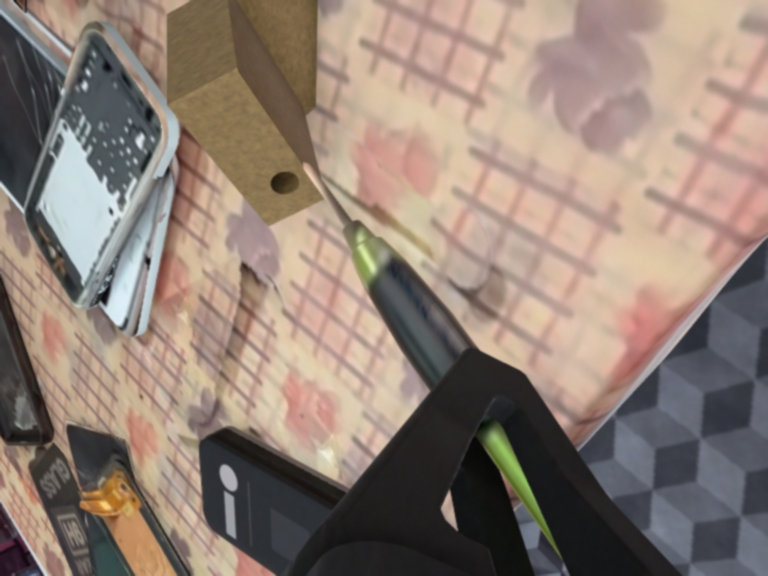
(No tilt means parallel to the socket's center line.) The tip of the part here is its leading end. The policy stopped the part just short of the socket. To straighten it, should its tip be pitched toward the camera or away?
Its tip should be pitched away from the camera.

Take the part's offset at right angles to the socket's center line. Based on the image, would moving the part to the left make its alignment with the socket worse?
No

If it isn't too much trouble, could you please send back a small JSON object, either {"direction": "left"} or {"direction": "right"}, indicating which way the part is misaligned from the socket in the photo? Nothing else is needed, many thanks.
{"direction": "right"}

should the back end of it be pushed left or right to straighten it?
left

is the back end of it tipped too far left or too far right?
right

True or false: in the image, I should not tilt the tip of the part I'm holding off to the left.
True

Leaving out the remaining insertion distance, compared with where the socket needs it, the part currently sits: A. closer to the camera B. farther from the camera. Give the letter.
A

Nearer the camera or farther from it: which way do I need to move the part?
Farther from it.
